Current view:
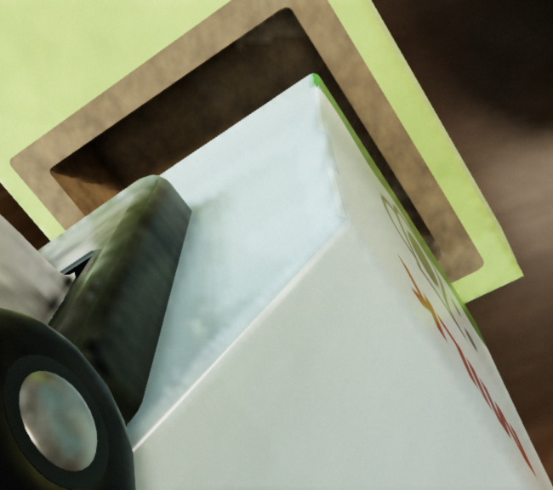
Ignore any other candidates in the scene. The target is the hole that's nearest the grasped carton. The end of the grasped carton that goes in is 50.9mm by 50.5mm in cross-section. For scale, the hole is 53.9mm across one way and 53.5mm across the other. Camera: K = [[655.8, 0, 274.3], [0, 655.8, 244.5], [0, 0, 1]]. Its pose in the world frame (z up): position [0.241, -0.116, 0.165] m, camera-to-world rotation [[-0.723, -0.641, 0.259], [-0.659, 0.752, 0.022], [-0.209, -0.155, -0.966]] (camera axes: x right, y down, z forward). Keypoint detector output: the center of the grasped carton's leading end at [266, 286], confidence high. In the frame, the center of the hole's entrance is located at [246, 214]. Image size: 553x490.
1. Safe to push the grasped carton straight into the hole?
Not yet. Tilt the grasped carton's tail end 5° left and 3° to the far side, pivoting on its leading end. Move the grasped carton 7.0 mm left and 2.9 mm to the near side. Then guide it straight in.
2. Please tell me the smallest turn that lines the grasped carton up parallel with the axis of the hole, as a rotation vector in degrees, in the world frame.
[-4, 3, -4]
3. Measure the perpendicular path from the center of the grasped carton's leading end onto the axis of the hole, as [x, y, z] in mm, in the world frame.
[6.8, 0.5, 3.4]
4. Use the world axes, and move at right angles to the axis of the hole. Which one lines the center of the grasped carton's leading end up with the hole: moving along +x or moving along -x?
+x
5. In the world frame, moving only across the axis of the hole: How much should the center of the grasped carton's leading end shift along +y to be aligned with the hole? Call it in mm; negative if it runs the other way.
0.5
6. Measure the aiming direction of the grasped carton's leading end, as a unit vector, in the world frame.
[0.50, -0.30, -0.81]
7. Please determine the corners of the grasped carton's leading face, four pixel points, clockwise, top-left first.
[47, 248], [316, 68], [476, 322], [229, 452]
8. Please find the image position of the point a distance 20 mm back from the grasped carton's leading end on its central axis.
[263, 356]
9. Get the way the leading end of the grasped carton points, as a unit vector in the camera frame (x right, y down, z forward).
[0.01, -0.42, 0.91]
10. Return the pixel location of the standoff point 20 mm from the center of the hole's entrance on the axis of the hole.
[227, 265]
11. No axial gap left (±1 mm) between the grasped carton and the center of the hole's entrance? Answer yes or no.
No
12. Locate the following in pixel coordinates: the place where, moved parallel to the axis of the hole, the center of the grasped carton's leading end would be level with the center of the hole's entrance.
[278, 238]
